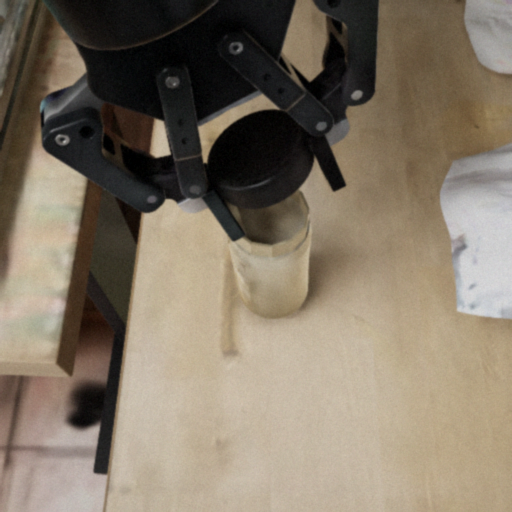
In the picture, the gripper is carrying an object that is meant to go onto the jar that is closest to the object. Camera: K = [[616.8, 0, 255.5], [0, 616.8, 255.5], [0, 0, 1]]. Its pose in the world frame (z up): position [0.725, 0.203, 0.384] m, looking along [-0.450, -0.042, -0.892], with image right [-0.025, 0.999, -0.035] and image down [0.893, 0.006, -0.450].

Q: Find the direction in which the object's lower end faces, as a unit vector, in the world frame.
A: [0.15, 0.35, -0.92]

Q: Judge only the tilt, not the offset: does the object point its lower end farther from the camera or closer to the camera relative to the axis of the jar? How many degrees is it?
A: 10 degrees closer

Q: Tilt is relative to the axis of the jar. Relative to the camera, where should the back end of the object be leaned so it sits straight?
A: Toward the camera

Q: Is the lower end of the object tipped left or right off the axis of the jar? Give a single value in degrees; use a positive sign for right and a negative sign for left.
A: 20

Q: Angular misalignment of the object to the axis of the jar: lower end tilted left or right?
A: Right

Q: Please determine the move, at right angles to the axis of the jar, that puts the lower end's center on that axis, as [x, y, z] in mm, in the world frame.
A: [0.3, 0.6, 0.0]

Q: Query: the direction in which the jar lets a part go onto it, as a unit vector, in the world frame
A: [0.00, 0.00, -1.00]

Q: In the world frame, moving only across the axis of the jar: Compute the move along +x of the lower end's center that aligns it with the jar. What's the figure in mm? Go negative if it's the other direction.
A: 0.3

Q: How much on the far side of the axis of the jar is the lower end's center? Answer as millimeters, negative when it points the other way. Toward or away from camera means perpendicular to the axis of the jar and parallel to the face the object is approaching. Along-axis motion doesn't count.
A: 0.4

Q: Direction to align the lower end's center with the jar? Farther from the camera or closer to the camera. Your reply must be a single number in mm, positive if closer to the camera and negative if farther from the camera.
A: 0.4

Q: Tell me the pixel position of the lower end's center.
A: (266, 168)

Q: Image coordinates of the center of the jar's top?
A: (268, 211)

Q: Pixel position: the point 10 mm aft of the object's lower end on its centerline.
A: (258, 154)

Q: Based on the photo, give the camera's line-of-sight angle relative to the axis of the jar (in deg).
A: 31

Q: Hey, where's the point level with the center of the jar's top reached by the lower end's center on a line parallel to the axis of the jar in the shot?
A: (267, 211)

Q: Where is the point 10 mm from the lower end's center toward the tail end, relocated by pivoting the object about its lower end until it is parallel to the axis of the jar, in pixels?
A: (265, 156)

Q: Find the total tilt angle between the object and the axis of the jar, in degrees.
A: 23
